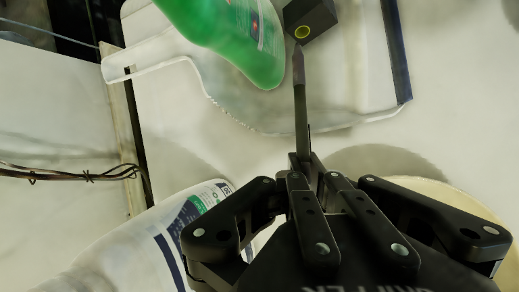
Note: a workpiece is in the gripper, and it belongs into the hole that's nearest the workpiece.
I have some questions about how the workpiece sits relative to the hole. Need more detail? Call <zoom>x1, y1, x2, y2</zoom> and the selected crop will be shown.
<zoom>250, 0, 350, 100</zoom>
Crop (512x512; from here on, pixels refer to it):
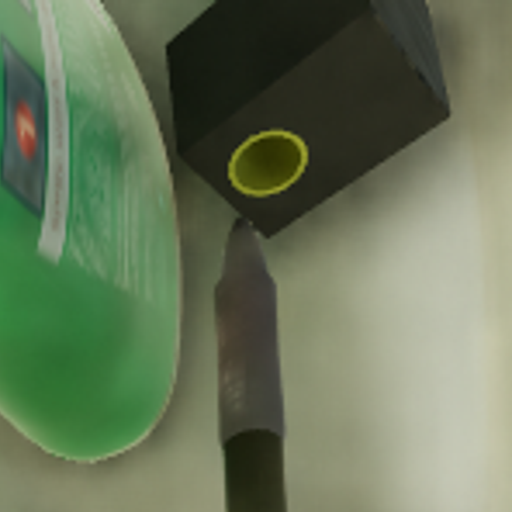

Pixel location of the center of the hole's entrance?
(267, 164)

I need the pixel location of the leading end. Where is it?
(240, 222)

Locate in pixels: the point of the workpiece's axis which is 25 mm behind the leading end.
(247, 335)

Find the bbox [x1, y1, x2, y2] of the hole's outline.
[234, 135, 301, 191]

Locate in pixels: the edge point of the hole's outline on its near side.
(264, 136)

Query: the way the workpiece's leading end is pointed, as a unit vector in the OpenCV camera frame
[0.02, -0.94, 0.33]

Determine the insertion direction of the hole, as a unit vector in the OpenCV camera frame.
[-0.04, -0.95, 0.32]

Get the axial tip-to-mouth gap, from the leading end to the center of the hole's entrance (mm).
14.3

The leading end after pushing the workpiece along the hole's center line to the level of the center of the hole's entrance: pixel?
(232, 162)

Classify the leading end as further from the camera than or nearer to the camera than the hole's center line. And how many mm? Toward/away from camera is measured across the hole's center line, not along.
2.6 mm nearer

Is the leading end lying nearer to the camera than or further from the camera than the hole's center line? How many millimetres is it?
2.6 mm nearer

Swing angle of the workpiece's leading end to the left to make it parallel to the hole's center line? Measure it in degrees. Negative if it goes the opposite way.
3

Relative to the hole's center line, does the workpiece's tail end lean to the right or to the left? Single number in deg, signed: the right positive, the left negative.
-3
